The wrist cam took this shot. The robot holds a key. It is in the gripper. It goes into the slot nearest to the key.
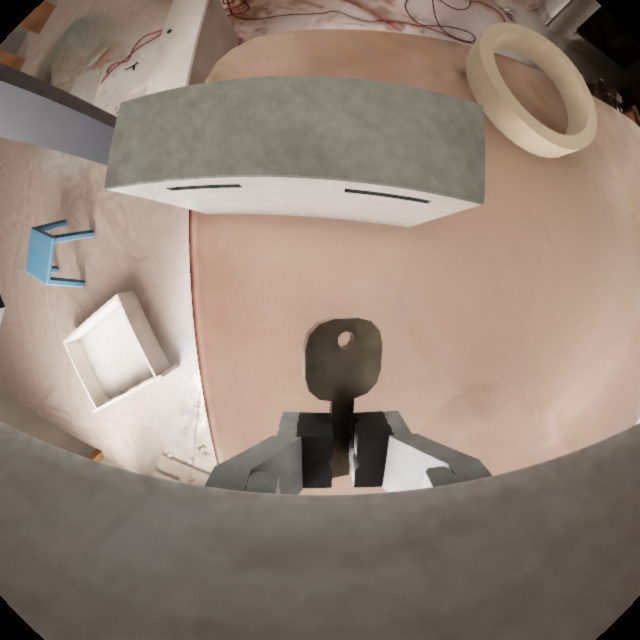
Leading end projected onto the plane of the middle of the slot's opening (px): [356, 190]
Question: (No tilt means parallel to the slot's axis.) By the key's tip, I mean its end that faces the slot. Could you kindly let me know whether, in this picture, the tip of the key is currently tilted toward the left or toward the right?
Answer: The tip is tilted toward the left.
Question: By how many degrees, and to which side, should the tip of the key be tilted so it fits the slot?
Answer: 5° to the right
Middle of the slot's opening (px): [388, 195]
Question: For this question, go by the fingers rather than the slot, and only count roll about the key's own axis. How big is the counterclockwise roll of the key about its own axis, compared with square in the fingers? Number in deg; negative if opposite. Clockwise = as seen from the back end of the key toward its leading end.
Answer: -17
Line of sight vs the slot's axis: 78°
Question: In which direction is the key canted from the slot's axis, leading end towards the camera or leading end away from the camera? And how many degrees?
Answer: Away, 2°
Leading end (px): [344, 317]
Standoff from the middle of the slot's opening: 34.8 mm
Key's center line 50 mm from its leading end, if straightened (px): [327, 460]
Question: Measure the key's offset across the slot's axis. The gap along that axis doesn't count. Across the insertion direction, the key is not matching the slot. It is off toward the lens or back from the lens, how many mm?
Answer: Toward the lens, 2.7 mm.
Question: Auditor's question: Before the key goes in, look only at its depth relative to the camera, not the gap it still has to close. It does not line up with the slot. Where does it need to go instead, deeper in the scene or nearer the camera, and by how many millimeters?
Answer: Deeper in the scene, 2.7 mm
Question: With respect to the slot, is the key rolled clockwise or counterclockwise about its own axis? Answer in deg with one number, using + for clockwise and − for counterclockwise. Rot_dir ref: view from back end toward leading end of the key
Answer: 20
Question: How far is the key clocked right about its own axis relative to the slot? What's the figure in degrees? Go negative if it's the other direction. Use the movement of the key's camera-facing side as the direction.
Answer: 20
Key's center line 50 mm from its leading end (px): [338, 466]
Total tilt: 5°
